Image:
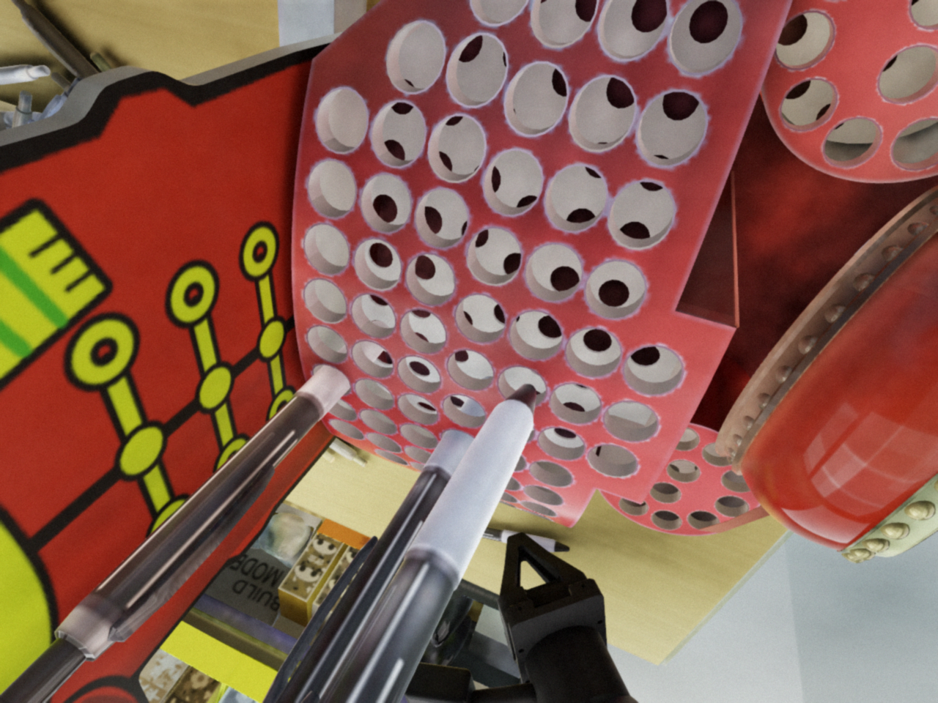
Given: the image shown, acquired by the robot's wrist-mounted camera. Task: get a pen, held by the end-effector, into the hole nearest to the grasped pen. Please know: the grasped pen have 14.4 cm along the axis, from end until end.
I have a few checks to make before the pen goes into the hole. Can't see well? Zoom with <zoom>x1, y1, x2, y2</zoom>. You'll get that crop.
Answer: <zoom>450, 330, 600, 480</zoom>
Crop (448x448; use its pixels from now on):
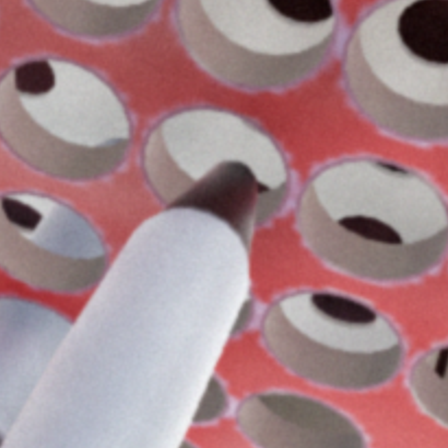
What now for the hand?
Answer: Swing the pen's back end 3° right and 2° farther from the camera, pivoting on its leading end. Move the pen 2.1 mm left and 2.7 mm farther from the camera. Then guide it straight in.
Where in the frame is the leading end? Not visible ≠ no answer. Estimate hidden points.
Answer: (238, 172)
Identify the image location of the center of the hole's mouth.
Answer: (213, 169)
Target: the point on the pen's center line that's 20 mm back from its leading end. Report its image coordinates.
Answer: (161, 316)
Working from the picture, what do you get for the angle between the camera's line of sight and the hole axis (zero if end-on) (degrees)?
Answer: 41
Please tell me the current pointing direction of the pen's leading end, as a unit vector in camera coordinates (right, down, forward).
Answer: [0.38, -0.50, 0.78]
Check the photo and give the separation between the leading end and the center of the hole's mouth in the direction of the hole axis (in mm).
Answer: 2.2
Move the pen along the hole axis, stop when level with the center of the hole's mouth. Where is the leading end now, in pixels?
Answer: (245, 157)
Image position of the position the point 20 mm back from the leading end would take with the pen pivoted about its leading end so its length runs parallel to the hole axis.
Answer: (171, 330)
